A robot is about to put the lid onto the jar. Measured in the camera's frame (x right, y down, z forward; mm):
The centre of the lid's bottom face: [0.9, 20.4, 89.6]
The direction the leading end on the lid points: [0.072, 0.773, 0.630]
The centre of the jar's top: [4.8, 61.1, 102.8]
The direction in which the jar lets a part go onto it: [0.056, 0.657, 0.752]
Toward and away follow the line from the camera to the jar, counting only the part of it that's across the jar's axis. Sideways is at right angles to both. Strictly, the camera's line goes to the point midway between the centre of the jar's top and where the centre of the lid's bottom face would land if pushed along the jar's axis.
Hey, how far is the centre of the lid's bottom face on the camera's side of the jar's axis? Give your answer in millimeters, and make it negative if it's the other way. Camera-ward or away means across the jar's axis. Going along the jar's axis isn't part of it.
-22.0

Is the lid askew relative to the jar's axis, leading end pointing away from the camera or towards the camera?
Towards

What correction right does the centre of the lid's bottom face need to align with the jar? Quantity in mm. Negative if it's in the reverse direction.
+0.1

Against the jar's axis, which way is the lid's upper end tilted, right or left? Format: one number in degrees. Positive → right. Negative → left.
-0.2
